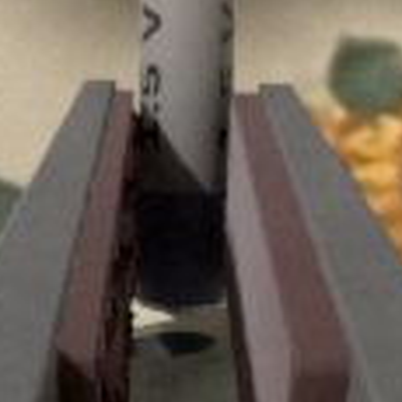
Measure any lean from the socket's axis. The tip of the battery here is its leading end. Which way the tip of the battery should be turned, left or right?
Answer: It should be turned to the right.
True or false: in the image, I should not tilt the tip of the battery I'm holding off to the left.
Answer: True
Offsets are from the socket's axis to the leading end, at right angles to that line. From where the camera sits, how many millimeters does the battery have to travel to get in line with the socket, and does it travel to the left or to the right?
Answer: 2 mm, to the left
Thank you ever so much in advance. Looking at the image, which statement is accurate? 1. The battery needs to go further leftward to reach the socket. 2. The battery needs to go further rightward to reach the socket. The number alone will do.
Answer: 1
